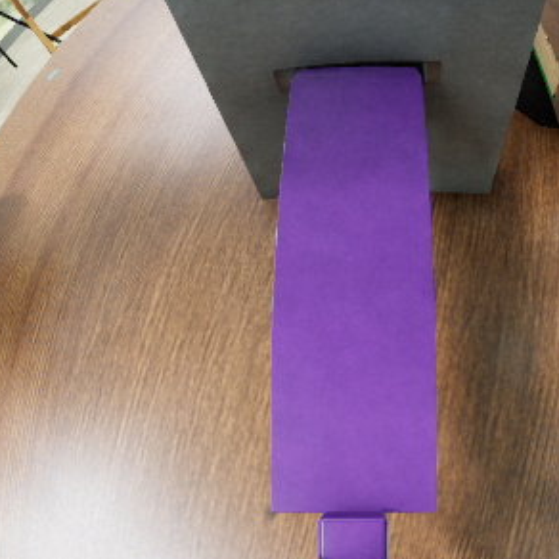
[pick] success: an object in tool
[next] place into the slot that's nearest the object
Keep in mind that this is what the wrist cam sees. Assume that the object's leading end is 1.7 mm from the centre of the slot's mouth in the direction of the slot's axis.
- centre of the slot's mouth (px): (357, 74)
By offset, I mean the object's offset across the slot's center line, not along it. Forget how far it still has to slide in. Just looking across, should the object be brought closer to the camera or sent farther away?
farther away
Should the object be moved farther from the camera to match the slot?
Yes
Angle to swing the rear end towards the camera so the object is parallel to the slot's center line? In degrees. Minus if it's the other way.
5
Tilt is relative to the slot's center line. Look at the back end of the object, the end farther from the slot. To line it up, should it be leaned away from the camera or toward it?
Toward it
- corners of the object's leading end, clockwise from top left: (296, 68), (417, 66), (416, 72), (297, 74)
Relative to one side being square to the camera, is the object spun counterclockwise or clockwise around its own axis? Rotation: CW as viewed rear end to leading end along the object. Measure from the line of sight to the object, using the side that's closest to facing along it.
counterclockwise
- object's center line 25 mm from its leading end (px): (355, 131)
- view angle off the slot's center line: 38 degrees
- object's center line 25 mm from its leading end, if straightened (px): (354, 126)
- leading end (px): (356, 68)
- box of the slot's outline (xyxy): [287, 62, 426, 90]
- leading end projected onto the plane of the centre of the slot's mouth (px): (357, 65)
